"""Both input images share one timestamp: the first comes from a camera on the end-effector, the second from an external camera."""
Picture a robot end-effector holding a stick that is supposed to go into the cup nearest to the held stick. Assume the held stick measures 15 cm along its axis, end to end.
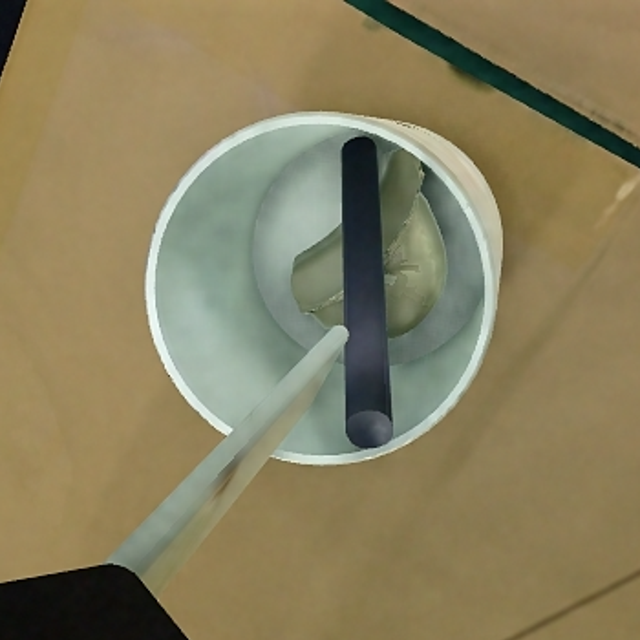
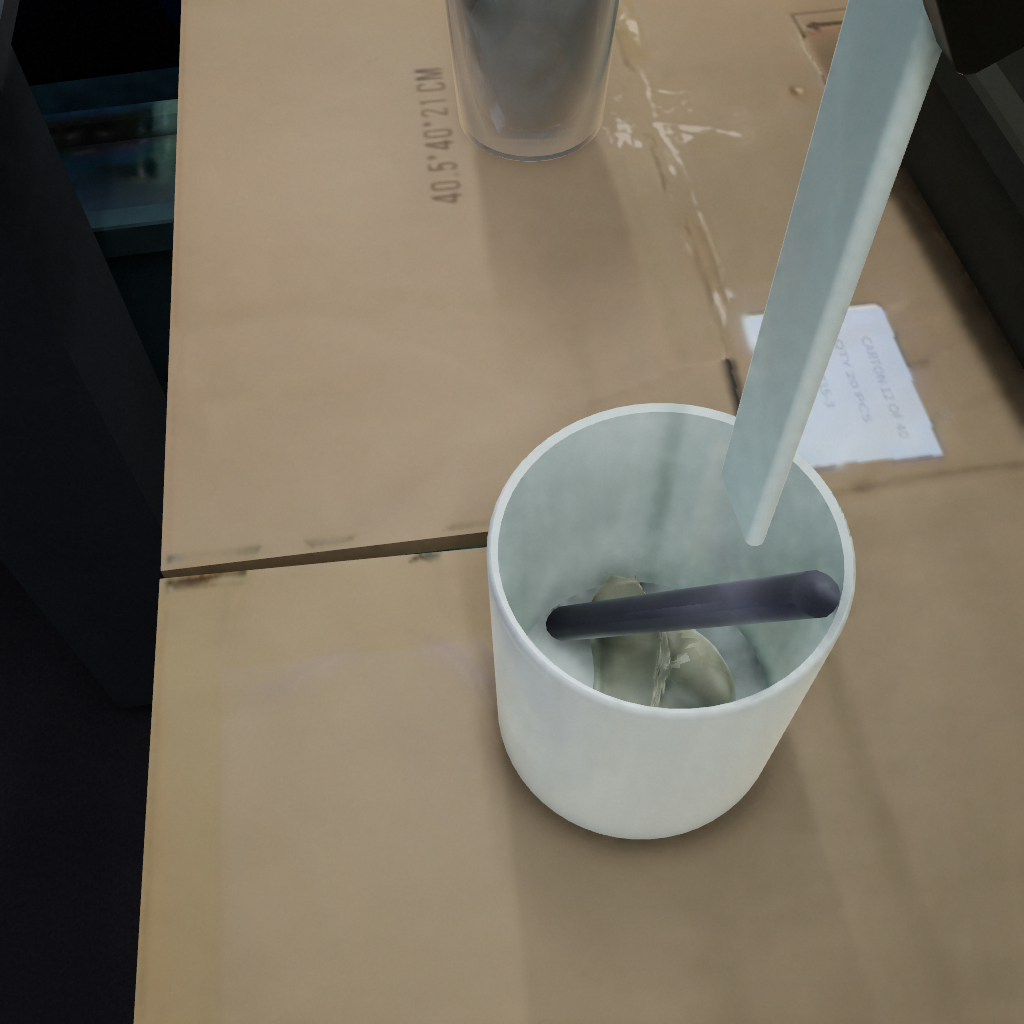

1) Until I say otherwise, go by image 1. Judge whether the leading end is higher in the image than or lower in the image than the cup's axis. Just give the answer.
lower
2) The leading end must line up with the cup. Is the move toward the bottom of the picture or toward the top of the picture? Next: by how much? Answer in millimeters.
10 mm up
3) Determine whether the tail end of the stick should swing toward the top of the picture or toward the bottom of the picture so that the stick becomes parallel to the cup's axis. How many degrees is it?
0°
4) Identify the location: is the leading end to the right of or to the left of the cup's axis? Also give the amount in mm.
8 mm right
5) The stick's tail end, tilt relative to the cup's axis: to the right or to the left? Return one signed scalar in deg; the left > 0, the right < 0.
1
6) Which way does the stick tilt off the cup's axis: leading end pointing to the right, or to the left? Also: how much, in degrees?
1° right
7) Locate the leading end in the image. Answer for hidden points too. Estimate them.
(320, 368)
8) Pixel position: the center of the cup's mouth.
(309, 299)
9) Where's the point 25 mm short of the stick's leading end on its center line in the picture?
(290, 402)
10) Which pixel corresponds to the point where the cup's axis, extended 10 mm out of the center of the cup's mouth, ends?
(298, 307)
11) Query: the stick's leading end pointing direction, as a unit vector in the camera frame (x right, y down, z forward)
[0.31, -0.33, 0.89]
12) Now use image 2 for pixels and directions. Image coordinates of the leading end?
(741, 506)
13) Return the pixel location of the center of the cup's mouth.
(669, 544)
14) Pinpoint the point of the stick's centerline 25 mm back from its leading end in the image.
(763, 433)
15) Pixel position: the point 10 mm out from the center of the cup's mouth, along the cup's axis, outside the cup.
(674, 520)
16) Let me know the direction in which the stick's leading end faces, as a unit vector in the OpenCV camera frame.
[0.02, 0.54, 0.84]
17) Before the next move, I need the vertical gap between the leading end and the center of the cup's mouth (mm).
21
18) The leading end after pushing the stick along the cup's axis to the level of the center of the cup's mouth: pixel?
(725, 559)
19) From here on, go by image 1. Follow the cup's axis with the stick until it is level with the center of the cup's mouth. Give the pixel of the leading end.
(340, 345)
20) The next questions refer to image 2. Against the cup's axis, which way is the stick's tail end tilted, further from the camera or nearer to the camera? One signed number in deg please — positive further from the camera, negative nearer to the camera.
-1
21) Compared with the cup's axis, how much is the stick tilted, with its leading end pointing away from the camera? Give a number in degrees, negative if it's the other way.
1
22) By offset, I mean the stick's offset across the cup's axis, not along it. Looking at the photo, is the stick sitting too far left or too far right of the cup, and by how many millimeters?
Too far right, 13 mm
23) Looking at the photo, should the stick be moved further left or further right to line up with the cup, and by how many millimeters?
Further left, 13 mm
